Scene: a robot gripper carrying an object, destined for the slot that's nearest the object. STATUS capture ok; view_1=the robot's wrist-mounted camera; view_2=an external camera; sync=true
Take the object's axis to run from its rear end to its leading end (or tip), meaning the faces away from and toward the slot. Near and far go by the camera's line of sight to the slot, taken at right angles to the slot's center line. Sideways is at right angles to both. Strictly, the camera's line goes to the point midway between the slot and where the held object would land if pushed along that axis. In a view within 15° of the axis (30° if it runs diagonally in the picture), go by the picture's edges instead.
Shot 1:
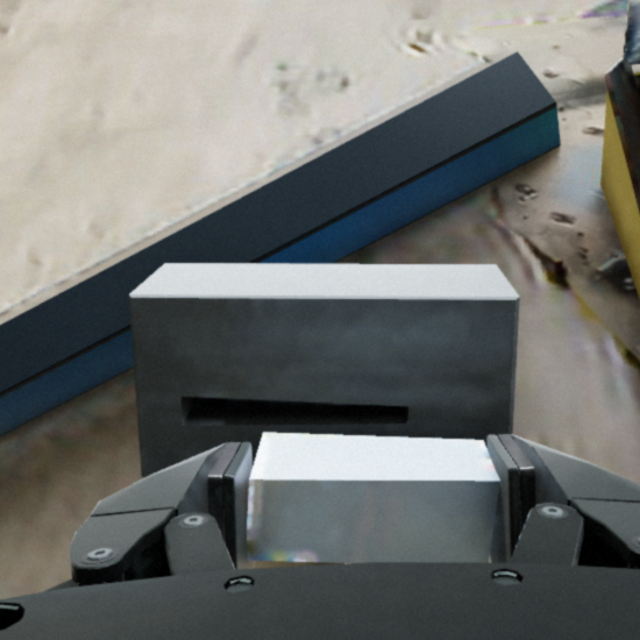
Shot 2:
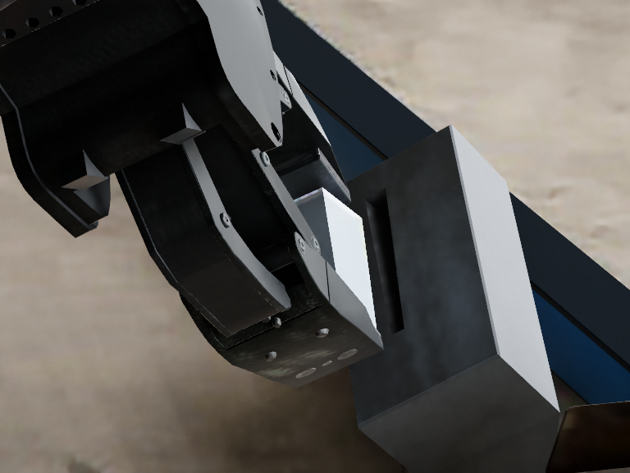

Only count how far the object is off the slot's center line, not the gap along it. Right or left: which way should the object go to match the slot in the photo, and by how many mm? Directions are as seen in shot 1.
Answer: Left, 18 mm

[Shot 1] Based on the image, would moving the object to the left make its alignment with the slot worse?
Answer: No

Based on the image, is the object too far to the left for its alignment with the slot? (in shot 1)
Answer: No

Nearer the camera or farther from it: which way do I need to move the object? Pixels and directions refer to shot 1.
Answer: Farther from it.

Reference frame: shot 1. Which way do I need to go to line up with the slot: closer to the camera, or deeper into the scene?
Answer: Deeper into the scene.

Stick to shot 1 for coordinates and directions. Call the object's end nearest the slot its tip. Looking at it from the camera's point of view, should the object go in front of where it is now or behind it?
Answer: behind
